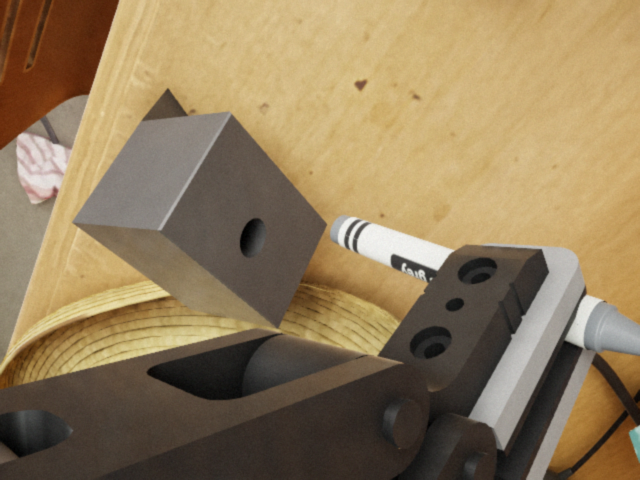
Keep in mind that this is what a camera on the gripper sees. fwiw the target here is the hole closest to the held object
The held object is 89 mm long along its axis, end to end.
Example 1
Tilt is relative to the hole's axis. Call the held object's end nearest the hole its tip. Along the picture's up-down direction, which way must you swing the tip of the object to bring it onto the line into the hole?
Downward
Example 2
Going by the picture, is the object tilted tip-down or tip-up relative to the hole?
tip-up
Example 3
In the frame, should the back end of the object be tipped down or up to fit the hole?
up
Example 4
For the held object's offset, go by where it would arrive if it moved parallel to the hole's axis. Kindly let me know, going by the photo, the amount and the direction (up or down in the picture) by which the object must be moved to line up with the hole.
Down, 5 mm
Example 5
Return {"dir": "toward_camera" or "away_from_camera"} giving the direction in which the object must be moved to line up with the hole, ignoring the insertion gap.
{"dir": "toward_camera"}
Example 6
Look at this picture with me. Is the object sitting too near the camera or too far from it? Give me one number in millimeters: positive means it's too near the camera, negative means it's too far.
-5 mm
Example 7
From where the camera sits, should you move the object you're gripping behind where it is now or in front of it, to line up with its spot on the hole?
In front
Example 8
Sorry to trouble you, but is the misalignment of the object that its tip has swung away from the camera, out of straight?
Yes
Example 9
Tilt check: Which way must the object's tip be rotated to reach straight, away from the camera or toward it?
The tip must be rotated 17° toward the camera.
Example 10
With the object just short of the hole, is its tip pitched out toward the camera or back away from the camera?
Back away from the camera
